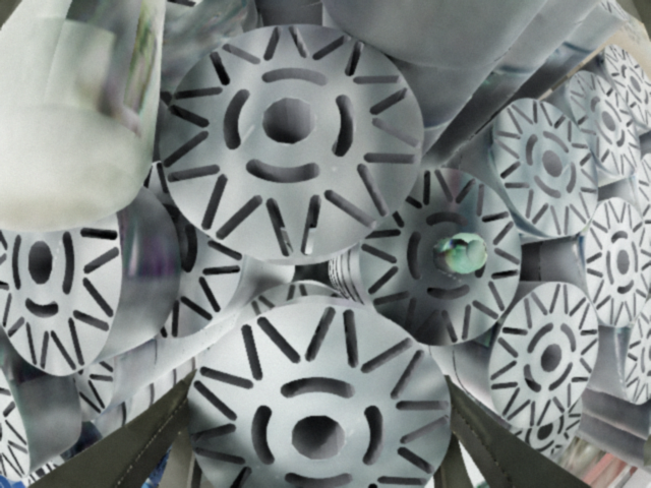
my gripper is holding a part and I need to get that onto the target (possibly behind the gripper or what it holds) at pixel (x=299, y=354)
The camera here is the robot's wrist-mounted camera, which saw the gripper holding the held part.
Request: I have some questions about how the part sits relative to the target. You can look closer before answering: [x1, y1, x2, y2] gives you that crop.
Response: [200, 168, 520, 488]
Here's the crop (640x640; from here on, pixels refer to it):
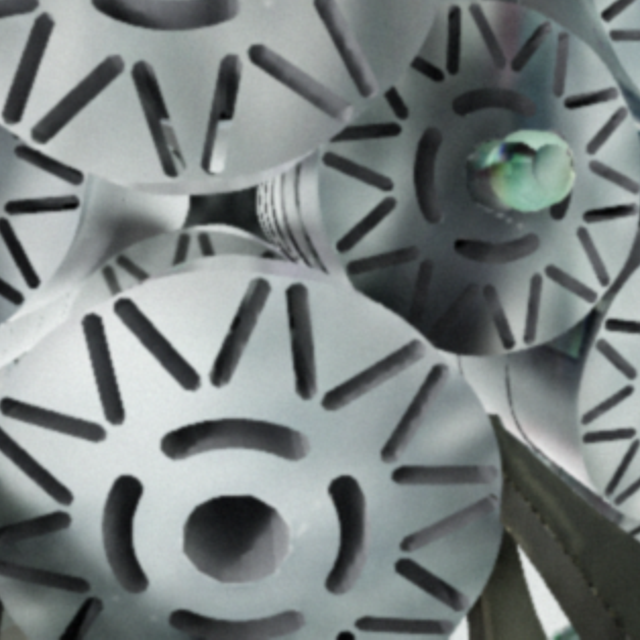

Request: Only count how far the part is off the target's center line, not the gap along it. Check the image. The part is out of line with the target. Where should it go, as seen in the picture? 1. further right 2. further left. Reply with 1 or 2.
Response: 2

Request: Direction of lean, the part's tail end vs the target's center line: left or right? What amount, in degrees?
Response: 0.8 degrees left

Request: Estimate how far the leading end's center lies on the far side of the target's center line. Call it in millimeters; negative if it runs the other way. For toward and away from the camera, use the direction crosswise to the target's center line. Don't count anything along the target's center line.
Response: 2.3

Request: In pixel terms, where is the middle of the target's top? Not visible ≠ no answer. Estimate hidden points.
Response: (199,372)

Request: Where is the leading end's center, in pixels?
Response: (240,443)

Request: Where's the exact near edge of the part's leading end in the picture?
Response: (264,255)

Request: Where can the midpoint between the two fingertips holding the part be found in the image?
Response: (238,444)

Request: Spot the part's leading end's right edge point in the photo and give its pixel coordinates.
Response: (426,457)

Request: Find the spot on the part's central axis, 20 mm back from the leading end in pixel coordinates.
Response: (238,483)

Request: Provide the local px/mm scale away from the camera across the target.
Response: 3.7

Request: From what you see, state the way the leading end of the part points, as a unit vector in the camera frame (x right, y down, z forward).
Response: [0.00, 0.11, 0.99]

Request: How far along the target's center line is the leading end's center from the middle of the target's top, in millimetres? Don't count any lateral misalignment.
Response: 41.9 mm

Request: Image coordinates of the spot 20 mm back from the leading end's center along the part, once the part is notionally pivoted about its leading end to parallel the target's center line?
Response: (239,485)

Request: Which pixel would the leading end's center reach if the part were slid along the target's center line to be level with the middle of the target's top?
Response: (240,386)

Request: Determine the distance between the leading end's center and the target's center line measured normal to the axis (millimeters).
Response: 11.1
